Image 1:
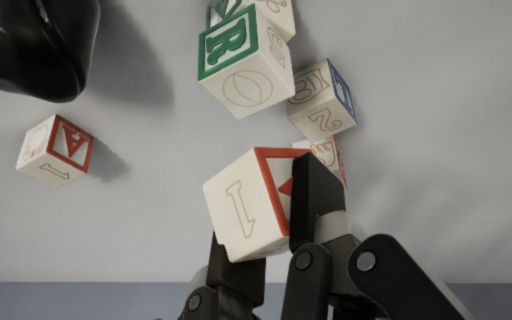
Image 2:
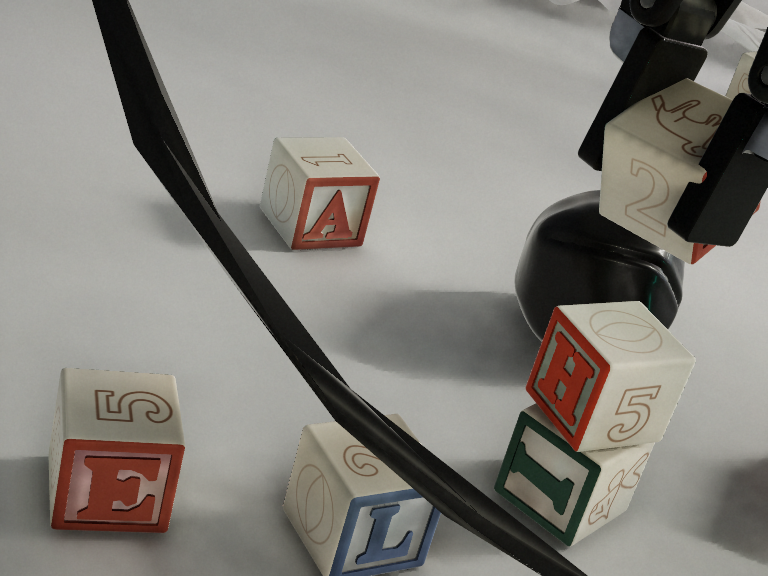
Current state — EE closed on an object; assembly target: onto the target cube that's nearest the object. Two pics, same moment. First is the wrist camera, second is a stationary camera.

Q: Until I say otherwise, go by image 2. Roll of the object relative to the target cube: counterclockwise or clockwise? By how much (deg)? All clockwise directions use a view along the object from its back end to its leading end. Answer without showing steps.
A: 20° counterclockwise
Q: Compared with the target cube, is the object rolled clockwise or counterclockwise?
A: Counterclockwise
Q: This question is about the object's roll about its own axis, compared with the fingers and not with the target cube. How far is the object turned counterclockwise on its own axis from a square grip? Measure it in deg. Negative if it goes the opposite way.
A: +11
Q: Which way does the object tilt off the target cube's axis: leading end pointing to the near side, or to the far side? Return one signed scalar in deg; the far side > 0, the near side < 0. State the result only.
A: +18
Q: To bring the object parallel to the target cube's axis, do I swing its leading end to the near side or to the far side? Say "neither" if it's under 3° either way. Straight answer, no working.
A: Near side
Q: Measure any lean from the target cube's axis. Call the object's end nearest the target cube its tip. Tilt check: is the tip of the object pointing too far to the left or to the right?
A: right
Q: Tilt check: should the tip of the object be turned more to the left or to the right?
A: left
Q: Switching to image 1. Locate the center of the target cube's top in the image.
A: (247, 89)
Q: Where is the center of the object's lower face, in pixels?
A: (256, 166)
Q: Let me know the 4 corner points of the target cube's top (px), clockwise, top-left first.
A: (195, 81), (258, 49), (297, 96), (238, 122)
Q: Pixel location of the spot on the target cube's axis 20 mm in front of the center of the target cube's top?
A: (249, 126)
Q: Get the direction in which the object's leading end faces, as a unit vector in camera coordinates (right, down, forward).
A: [-0.30, -0.90, 0.32]
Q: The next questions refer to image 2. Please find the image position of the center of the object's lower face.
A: (678, 212)
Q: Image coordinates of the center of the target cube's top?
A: (626, 331)
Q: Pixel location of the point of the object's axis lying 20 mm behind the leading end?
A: (684, 153)
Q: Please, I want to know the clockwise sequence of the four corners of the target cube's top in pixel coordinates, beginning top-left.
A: (553, 303), (640, 298), (699, 358), (610, 366)
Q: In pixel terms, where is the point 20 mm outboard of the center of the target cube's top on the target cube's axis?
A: (649, 271)
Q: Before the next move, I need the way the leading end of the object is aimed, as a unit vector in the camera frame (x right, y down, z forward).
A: [0.07, 0.72, 0.69]
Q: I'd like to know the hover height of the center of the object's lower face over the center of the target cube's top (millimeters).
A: 39.5
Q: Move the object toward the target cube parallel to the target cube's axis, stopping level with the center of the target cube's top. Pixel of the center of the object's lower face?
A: (630, 335)
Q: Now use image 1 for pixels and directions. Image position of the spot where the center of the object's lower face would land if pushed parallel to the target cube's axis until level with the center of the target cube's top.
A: (251, 86)
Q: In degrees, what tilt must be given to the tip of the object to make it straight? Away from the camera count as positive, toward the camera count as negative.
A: +16°
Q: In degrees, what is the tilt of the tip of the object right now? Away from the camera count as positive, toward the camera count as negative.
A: -16°
